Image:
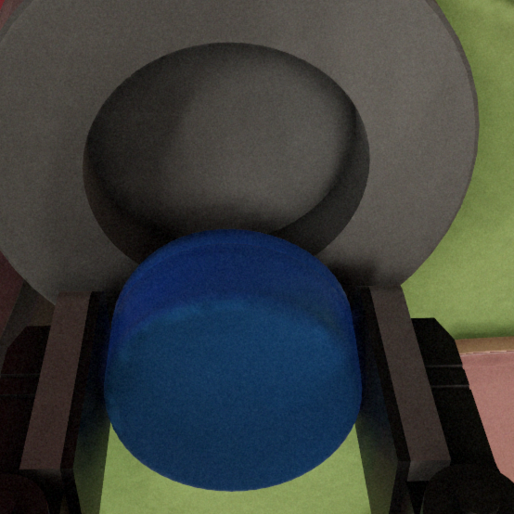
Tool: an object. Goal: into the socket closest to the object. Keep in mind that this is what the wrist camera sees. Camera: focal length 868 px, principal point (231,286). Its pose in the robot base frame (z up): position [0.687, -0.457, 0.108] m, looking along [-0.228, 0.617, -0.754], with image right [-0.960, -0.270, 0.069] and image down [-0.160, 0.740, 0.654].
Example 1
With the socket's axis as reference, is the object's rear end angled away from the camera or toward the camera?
Toward
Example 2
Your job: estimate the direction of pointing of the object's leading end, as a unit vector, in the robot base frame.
[-0.10, 0.11, -0.99]
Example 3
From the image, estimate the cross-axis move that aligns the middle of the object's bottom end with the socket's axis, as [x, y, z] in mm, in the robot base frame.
[8.3, -27.5, 0.0]
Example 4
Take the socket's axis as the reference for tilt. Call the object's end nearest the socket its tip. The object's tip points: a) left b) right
b
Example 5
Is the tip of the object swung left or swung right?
It's swung right.
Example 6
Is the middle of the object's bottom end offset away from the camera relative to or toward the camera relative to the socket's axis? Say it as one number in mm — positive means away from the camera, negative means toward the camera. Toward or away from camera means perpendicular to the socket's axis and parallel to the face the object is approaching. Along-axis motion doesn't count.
28.6
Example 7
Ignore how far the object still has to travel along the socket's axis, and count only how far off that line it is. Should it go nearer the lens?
Yes
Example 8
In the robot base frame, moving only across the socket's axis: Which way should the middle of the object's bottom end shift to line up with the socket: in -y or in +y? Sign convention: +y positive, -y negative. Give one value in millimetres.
-27.5
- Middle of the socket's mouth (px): (226,176)
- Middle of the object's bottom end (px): (232,330)
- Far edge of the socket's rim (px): (238,284)
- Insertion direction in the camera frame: [-0.07, -0.65, 0.75]
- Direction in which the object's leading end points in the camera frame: [0.00, -0.55, 0.83]
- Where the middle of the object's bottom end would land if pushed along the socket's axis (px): (230,316)
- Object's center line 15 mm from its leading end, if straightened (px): (238,396)
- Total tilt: 8.3 degrees
